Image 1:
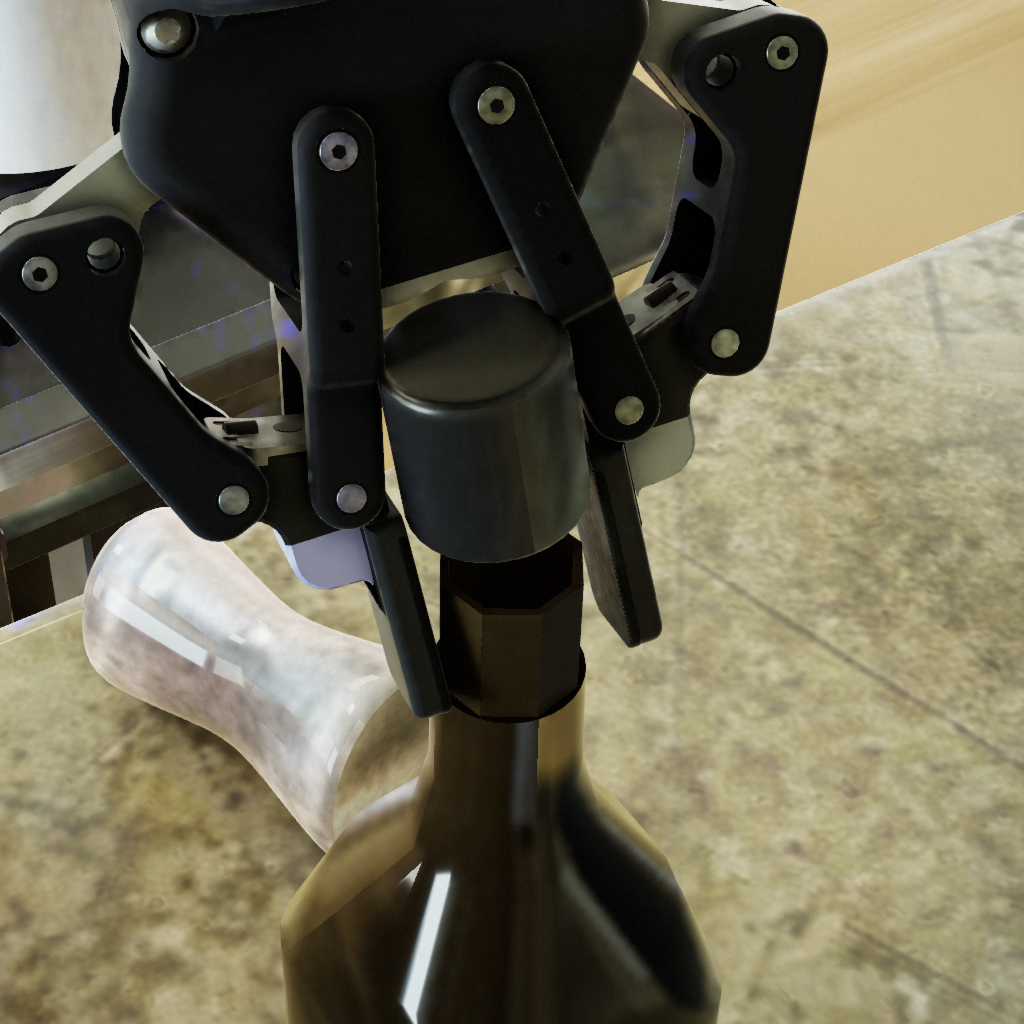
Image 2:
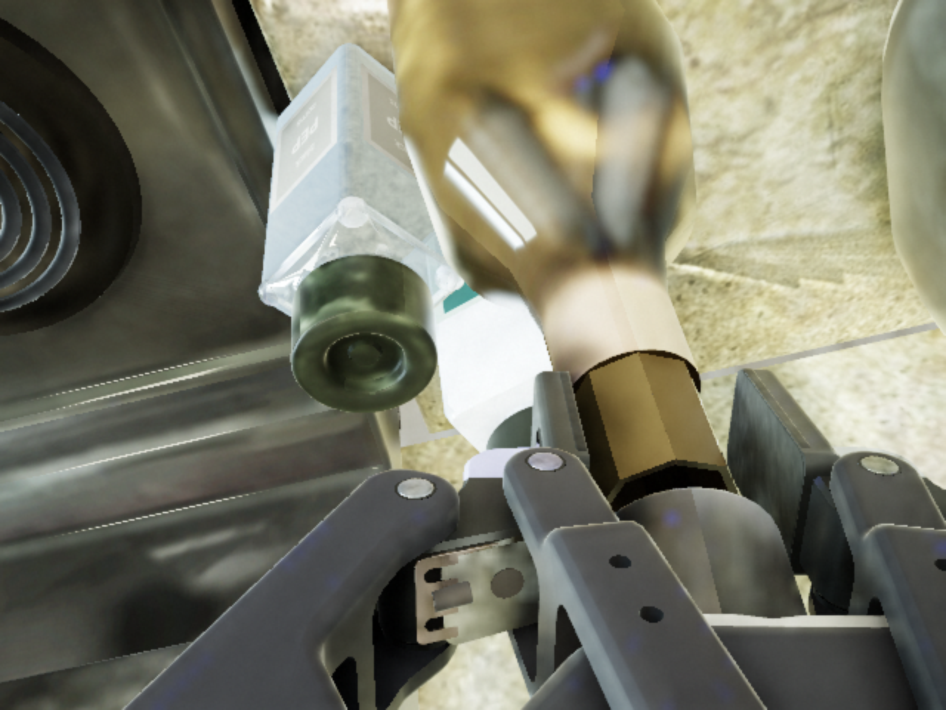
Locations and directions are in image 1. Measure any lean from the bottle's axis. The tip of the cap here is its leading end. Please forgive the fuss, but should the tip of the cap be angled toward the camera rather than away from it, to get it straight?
No
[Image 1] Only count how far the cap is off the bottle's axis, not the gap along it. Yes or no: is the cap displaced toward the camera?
No
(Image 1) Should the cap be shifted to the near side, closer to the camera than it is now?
Yes
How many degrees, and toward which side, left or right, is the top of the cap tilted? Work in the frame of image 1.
8 degrees, left
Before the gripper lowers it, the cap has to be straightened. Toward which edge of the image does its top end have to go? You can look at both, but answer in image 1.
Right
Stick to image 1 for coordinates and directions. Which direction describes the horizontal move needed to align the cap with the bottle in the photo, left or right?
Right
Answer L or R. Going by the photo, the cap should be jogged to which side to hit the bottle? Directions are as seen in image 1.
R
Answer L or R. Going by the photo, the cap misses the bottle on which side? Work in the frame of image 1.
L
